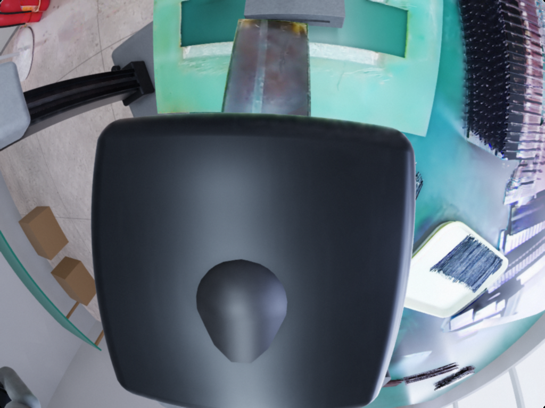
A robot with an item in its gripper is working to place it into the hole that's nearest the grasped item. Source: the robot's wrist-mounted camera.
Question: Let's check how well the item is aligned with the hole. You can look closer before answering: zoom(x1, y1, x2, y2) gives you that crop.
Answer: zoom(170, 0, 350, 180)
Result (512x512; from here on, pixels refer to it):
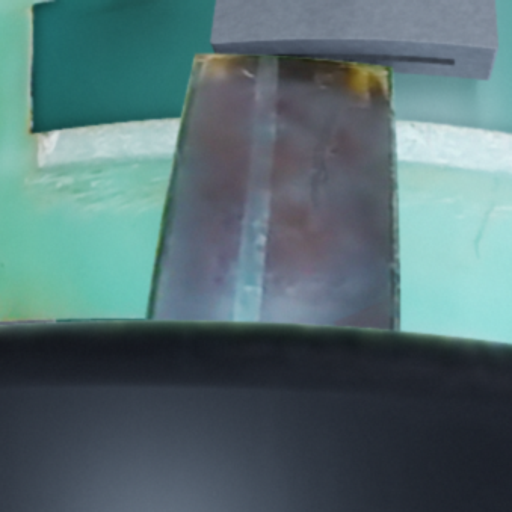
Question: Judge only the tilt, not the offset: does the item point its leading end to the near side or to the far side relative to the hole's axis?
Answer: Far side
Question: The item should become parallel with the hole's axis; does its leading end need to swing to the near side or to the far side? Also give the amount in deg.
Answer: Near side, 16.9°
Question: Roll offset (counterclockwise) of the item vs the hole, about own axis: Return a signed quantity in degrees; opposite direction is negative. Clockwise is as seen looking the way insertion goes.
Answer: -9.6
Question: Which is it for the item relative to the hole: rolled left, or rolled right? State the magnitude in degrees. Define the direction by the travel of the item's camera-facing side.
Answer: Right, 9.6°
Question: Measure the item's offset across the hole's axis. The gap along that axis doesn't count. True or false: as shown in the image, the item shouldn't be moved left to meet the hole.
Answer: True
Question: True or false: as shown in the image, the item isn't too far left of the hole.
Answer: False
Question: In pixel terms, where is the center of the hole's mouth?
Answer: (353, 56)
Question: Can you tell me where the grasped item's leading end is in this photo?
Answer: (294, 59)
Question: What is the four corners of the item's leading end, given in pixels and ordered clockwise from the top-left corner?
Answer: (195, 52), (393, 67), (391, 73), (195, 58)
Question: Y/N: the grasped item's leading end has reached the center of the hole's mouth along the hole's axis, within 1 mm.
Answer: Yes
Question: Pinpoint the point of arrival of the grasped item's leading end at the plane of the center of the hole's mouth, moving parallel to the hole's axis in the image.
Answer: (294, 58)
